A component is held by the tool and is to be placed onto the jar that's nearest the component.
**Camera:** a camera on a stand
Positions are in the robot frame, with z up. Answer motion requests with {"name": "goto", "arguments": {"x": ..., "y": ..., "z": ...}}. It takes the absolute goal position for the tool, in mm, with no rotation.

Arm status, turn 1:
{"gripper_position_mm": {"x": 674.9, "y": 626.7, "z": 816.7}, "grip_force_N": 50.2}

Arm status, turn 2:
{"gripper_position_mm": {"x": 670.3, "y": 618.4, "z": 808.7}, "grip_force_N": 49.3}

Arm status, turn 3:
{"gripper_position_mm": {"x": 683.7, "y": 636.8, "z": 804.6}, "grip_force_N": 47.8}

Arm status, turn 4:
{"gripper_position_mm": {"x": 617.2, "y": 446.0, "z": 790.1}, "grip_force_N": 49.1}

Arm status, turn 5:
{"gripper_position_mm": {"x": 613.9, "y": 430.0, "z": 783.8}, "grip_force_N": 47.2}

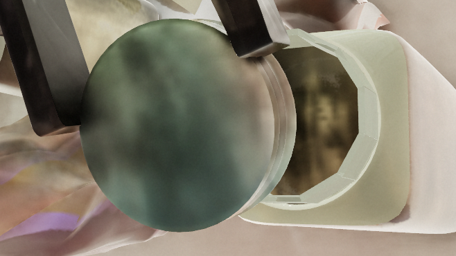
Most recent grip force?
47.2 N

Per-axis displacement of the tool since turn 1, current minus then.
{"x": -61.0, "y": -196.7, "z": -32.9}

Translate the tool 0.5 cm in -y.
{"name": "goto", "arguments": {"x": 613.9, "y": 425.0, "z": 783.8}}
